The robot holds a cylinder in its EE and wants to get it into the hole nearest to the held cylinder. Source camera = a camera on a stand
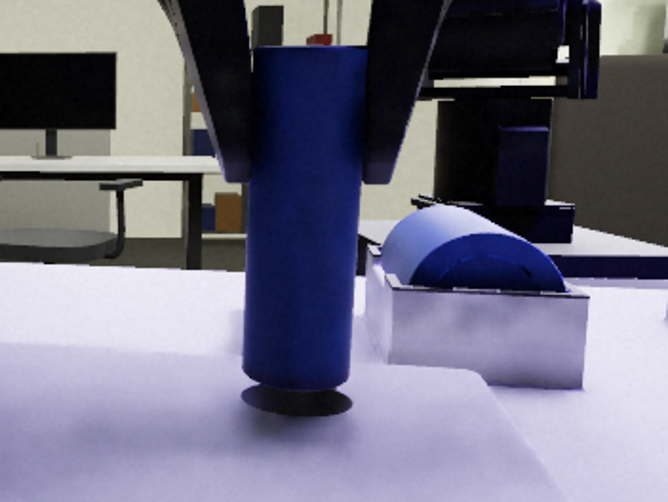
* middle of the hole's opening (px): (295,397)
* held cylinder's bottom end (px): (294,373)
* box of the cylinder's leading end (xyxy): [241, 355, 349, 393]
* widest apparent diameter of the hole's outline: 112 px
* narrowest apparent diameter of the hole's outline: 33 px
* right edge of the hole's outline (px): (352,402)
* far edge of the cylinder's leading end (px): (295,355)
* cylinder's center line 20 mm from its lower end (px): (300,247)
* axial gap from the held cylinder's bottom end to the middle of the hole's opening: 4.4 mm
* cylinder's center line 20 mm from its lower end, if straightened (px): (299,244)
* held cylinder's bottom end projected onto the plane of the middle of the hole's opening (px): (293,400)

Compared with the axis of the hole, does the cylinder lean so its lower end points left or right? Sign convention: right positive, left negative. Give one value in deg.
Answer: -1

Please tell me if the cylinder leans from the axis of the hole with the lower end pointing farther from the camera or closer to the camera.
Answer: farther

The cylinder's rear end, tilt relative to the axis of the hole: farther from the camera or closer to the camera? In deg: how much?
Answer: 5° closer

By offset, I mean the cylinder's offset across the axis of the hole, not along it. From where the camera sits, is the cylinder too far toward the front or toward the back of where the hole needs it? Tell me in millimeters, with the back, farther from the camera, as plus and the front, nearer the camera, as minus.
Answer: -1.5 mm
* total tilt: 5°
